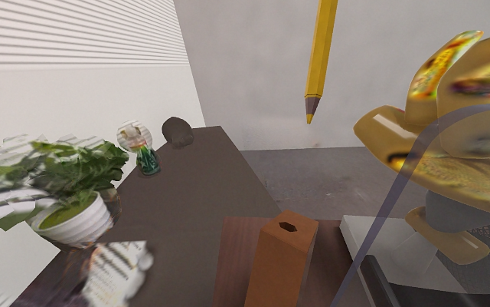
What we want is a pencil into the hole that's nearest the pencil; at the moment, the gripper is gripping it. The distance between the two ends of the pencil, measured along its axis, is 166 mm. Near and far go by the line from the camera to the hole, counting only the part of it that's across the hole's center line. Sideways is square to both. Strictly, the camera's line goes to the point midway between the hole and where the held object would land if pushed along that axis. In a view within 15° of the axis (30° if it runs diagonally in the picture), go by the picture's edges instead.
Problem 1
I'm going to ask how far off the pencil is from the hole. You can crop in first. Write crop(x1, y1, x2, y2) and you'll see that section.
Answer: crop(160, 20, 420, 280)
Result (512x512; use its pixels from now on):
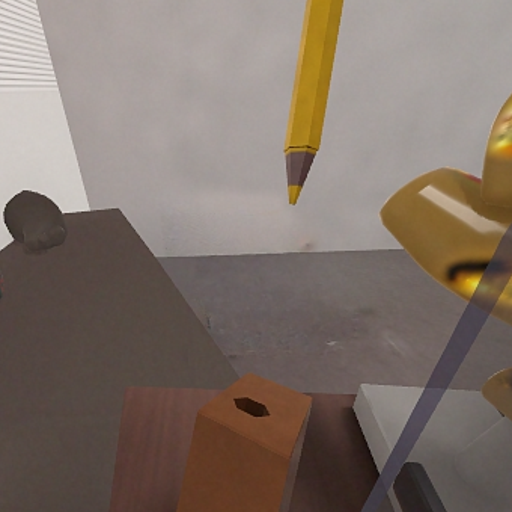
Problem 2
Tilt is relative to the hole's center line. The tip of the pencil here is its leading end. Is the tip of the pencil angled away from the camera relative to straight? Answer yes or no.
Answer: yes
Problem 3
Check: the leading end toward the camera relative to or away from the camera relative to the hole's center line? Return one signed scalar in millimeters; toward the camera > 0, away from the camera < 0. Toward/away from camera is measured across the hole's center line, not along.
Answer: 3.3
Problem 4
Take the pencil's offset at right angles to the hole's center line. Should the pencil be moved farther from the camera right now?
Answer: Yes
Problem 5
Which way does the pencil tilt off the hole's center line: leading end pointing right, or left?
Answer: right
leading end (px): [292, 204]
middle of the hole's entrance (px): [251, 406]
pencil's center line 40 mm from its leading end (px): [321, 17]
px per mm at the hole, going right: 4.4
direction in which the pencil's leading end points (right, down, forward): [-0.12, 0.99, 0.10]
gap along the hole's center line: 49.4 mm
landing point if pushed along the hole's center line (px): [247, 411]
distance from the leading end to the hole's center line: 3.4 mm
